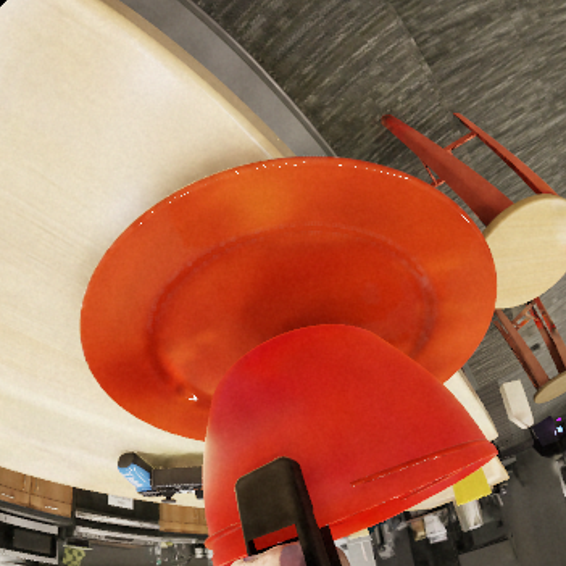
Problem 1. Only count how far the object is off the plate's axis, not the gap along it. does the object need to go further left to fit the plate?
yes
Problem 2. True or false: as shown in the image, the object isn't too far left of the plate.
True
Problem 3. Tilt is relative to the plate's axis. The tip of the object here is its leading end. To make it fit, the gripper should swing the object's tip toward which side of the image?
Right
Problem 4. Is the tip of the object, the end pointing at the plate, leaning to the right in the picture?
No
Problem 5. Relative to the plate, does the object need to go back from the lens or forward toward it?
Back from the lens, 13.2 mm.
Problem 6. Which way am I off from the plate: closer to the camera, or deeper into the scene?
Closer to the camera.
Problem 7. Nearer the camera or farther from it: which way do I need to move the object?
Farther from it.
